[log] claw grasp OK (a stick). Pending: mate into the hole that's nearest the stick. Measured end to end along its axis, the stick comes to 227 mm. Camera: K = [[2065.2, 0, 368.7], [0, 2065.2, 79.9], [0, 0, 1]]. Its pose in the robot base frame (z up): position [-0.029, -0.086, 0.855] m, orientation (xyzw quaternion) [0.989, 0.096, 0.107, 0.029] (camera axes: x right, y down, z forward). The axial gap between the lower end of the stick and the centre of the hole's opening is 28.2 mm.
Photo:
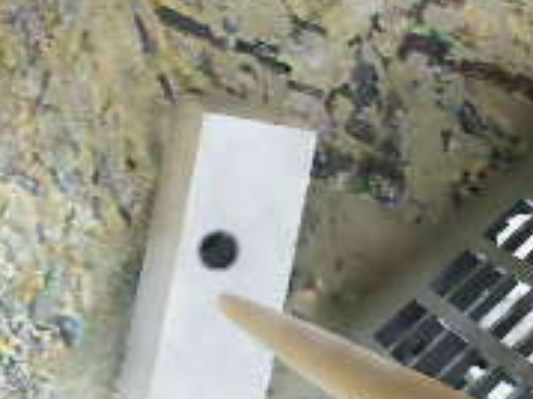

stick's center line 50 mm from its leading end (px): (296, 344)
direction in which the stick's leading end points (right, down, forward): [-0.24, 0.00, 0.97]
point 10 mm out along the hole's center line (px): (227, 260)

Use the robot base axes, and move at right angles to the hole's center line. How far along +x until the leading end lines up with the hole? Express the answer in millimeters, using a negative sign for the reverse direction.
2.0

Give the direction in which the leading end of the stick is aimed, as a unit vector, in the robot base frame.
[-0.02, -0.08, -1.00]

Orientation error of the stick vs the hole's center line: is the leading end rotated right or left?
left

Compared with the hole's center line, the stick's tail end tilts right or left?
right

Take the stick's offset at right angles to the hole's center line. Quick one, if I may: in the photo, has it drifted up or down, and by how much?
Down, 3.1 mm

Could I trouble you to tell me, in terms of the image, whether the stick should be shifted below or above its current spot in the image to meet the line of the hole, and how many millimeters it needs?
Above, 3.1 mm

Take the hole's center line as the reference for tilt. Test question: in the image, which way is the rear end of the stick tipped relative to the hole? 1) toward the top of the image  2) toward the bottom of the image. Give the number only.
1

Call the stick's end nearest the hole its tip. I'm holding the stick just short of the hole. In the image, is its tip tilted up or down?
Down
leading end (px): (226, 302)

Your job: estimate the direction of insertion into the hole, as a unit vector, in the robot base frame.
[0.00, 0.00, -1.00]
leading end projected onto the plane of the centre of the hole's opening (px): (202, 270)
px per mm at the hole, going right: 6.1
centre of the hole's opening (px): (218, 250)

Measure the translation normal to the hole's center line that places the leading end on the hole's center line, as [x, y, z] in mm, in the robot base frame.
[2.0, 3.6, 0.0]
